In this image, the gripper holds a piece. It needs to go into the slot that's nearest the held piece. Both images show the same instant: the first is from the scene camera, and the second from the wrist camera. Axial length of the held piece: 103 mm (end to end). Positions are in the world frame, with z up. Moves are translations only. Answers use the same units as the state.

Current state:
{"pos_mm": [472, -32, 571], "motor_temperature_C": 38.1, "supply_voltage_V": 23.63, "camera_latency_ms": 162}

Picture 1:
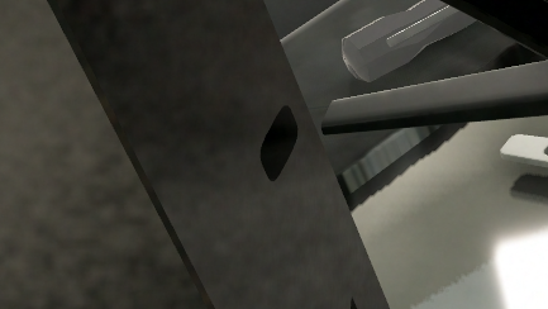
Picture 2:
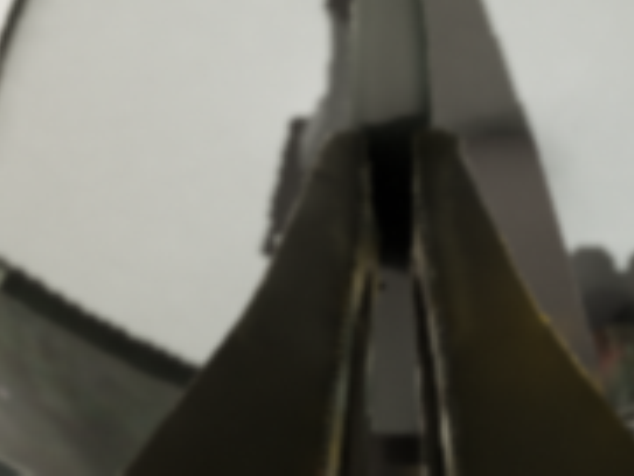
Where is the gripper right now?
[472, -32, 571]
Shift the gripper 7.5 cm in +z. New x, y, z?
[472, -32, 646]
